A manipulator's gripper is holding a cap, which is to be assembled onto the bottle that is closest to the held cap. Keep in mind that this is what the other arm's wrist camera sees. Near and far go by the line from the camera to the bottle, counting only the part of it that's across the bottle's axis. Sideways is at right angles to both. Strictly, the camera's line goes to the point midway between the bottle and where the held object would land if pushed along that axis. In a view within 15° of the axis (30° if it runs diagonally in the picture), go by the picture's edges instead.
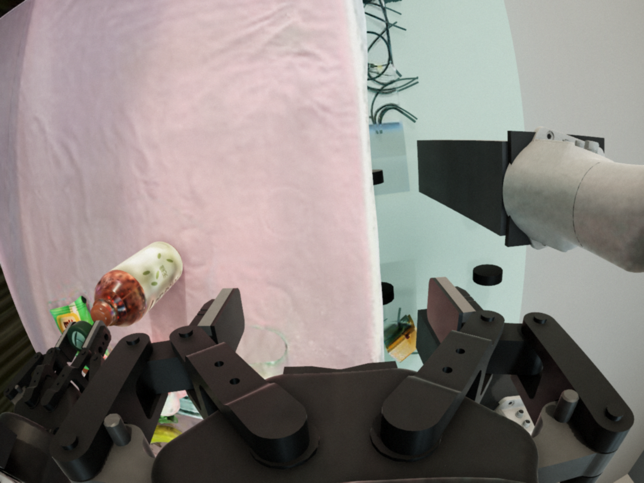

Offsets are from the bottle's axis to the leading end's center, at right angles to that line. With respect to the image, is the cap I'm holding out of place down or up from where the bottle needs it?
down
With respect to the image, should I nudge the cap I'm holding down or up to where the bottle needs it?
up
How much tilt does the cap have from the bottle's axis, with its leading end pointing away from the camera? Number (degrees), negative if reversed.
+4
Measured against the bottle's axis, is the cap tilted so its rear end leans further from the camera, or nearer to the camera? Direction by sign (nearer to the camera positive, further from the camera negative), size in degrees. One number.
+4
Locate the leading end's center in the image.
(87, 333)
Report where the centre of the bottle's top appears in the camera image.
(97, 318)
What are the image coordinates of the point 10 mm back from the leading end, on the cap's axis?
(81, 338)
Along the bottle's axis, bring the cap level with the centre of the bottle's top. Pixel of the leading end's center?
(99, 322)
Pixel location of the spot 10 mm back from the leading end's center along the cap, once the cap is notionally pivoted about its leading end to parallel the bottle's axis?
(82, 338)
